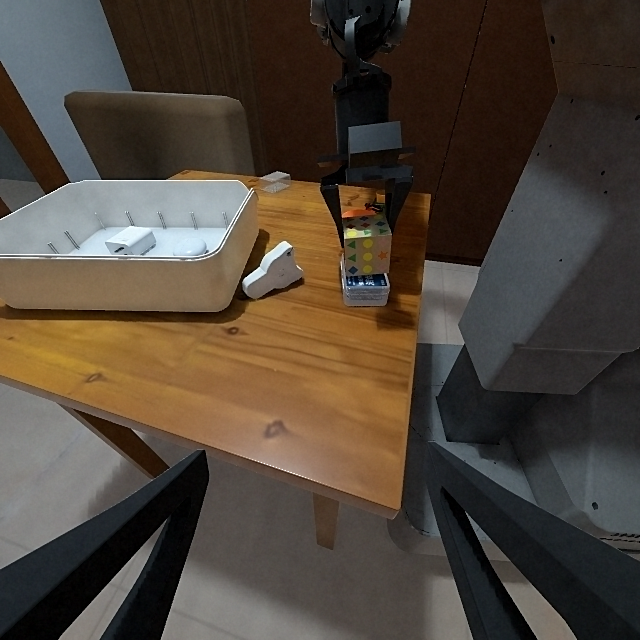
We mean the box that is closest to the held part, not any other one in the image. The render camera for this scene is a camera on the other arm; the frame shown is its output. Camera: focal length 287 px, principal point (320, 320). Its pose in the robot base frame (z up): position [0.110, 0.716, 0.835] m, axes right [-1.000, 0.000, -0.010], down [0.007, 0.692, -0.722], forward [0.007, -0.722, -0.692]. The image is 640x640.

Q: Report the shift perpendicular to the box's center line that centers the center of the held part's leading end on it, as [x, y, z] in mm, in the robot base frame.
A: [0.5, 0.5, 0.0]
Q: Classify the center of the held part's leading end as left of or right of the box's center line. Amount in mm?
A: right, 0.4 mm
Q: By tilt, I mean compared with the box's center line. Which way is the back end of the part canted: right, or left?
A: It's canted left.
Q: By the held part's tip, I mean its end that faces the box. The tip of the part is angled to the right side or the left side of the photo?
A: It is angled to the right side.
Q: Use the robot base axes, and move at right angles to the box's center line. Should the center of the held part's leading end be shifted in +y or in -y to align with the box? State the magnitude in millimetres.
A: Can't tell exactly from this view: somewhere between 4.0 mm -y and 6.0 mm +y. A closer look or another angle would help.
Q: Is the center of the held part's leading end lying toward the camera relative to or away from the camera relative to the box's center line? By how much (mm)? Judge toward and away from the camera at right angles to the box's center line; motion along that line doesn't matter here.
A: Hard to tell from this view: somewhere between 3.0 mm toward and 8.0 mm away. A closer look or another angle would help.
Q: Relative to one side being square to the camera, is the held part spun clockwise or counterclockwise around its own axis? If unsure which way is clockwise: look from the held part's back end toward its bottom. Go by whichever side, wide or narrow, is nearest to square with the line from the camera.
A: counterclockwise
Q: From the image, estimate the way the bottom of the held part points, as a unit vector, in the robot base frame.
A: [-0.09, -0.02, -1.00]
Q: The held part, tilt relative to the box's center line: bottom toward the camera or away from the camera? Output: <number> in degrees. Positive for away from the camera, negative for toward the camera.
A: 1.9
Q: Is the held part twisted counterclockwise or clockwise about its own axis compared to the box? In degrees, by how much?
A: clockwise, 0.3 deg
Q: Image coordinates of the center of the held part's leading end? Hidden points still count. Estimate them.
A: (365, 263)
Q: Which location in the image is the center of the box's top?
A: (364, 268)
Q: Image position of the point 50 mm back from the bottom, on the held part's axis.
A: (365, 229)
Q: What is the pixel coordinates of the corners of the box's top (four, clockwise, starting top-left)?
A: (341, 251), (380, 251), (391, 288), (345, 288)
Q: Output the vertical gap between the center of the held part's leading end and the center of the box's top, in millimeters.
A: 8.4 mm
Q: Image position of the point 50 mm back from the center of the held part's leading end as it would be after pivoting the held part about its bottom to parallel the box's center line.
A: (369, 228)
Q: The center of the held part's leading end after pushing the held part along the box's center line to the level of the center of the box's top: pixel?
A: (364, 268)
